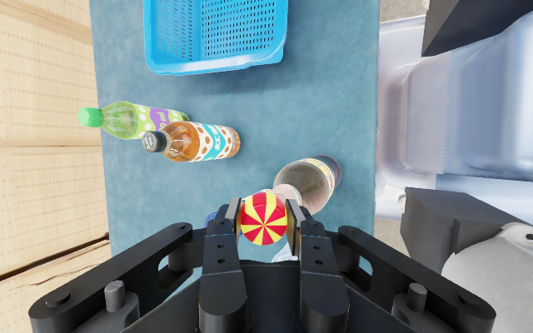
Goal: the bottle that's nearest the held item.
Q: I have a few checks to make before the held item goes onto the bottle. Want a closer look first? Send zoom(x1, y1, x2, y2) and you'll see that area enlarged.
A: zoom(220, 160, 320, 260)
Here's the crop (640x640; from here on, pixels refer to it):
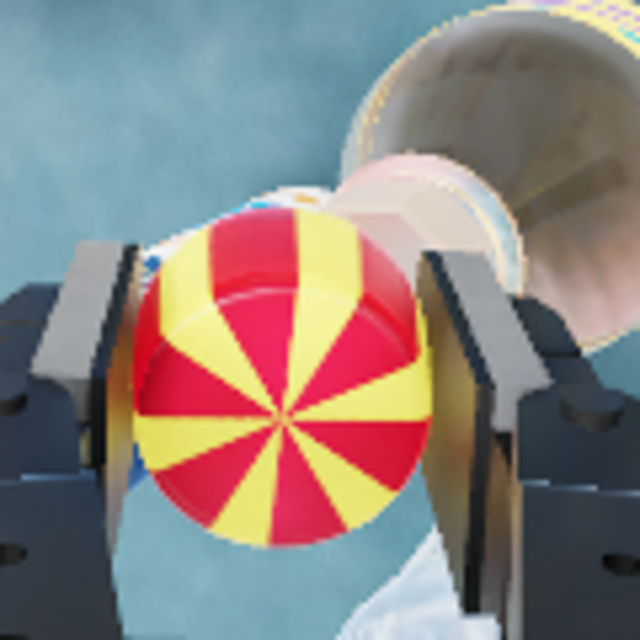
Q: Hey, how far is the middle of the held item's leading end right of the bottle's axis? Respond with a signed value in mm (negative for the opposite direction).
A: 0.1
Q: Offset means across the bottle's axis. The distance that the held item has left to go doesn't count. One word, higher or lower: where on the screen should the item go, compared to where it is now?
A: lower
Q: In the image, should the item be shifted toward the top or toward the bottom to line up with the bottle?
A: Toward the bottom
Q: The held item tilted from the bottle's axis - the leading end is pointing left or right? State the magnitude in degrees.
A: left, 25 deg
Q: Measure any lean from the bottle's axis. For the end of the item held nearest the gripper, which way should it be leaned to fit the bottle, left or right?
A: left
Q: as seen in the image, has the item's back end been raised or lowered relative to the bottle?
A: it's been lowered.
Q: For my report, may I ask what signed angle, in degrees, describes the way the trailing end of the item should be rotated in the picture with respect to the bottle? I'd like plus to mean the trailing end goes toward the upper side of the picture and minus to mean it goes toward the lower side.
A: +6°
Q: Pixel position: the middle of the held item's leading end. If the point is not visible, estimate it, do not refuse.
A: (279,342)
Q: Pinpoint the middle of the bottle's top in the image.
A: (369,295)
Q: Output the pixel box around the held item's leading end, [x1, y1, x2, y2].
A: [135, 205, 422, 474]
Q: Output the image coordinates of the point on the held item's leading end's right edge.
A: (423,334)
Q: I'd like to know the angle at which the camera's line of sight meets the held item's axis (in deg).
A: 24 deg
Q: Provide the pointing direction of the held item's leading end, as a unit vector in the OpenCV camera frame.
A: [-0.03, -0.21, 0.98]
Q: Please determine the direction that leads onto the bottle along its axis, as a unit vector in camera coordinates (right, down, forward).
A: [0.39, -0.09, 0.91]
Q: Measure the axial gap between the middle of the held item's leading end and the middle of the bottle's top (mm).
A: 28.8 mm
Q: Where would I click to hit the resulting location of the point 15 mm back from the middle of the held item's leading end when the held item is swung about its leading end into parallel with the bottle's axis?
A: (218,385)
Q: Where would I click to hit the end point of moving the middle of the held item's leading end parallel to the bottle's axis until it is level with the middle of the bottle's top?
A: (370,278)
